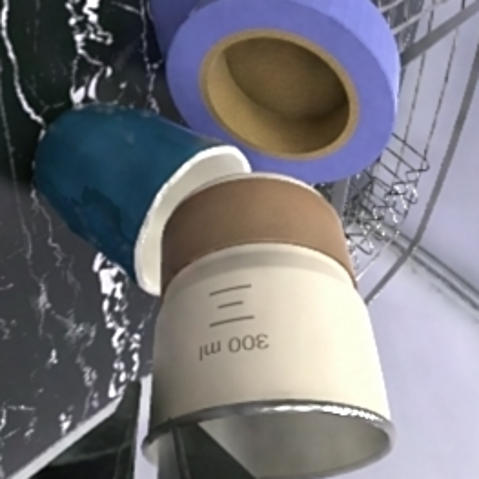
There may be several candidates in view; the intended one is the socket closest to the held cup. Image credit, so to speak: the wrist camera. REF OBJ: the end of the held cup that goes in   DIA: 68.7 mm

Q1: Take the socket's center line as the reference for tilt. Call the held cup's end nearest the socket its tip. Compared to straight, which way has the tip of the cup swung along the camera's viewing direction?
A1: Away from the camera
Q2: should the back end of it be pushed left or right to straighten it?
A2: left
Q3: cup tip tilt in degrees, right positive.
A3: -21
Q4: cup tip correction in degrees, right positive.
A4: 21
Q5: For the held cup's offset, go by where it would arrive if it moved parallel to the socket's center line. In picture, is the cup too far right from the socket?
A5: Yes
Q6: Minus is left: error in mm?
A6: 9 mm
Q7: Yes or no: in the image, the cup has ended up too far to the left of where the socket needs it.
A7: No
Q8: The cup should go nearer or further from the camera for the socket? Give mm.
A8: Further, 4 mm.
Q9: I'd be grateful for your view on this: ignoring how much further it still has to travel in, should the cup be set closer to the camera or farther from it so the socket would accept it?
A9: farther
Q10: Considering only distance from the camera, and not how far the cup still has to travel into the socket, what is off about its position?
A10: It is too close to the camera
